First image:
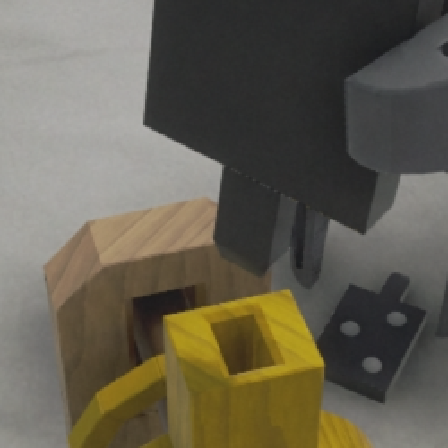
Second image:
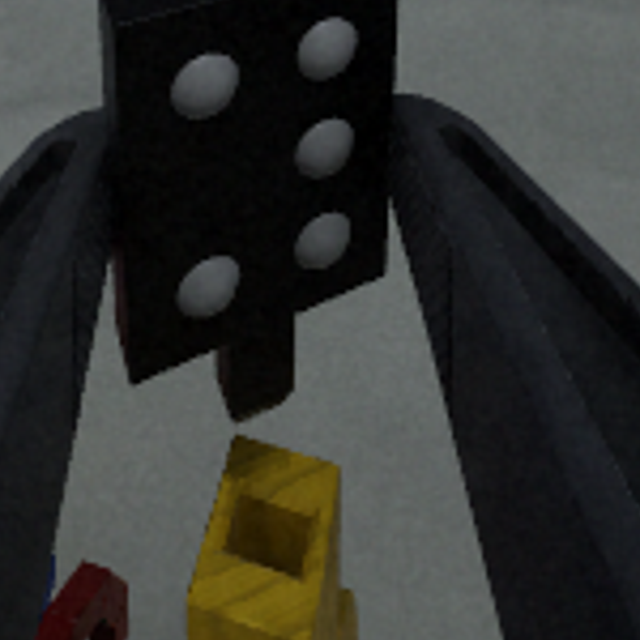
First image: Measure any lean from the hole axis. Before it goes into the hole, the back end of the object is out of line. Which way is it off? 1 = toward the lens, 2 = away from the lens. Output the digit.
2
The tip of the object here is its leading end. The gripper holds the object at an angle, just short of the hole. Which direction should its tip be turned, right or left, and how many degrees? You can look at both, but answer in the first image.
Right, 6 degrees
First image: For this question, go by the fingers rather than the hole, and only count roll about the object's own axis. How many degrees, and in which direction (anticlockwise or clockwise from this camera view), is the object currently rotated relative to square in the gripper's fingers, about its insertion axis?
21°, anticlockwise
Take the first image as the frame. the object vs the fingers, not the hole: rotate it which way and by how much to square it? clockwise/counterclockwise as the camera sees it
clockwise, 21°
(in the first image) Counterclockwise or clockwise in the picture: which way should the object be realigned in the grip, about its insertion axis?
clockwise
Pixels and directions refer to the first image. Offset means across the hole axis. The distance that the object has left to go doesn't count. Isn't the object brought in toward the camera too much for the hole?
Yes
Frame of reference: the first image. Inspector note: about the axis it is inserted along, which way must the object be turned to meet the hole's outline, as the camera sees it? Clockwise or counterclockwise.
clockwise
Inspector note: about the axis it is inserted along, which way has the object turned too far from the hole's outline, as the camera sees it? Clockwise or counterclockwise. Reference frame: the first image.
counterclockwise
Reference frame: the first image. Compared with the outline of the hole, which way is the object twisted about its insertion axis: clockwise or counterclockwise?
It's twisted counterclockwise.
